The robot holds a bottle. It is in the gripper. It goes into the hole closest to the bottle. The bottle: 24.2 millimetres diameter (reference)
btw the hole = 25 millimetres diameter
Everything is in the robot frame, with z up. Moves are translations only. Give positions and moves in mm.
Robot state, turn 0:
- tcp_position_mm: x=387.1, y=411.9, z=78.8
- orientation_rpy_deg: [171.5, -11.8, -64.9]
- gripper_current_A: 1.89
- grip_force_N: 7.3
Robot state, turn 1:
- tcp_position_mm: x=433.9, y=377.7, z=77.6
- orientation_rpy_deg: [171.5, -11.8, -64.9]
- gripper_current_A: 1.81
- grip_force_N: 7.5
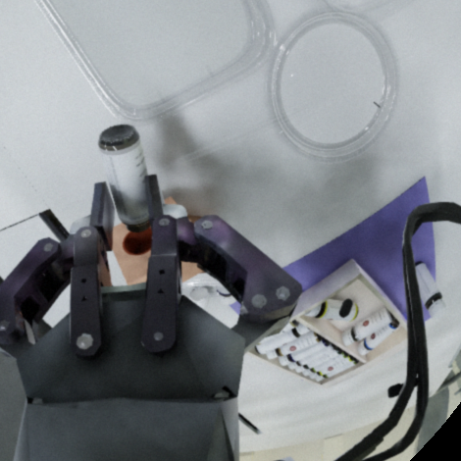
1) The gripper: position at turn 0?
x=387.1, y=411.9, z=78.8

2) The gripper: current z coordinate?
77.6 mm
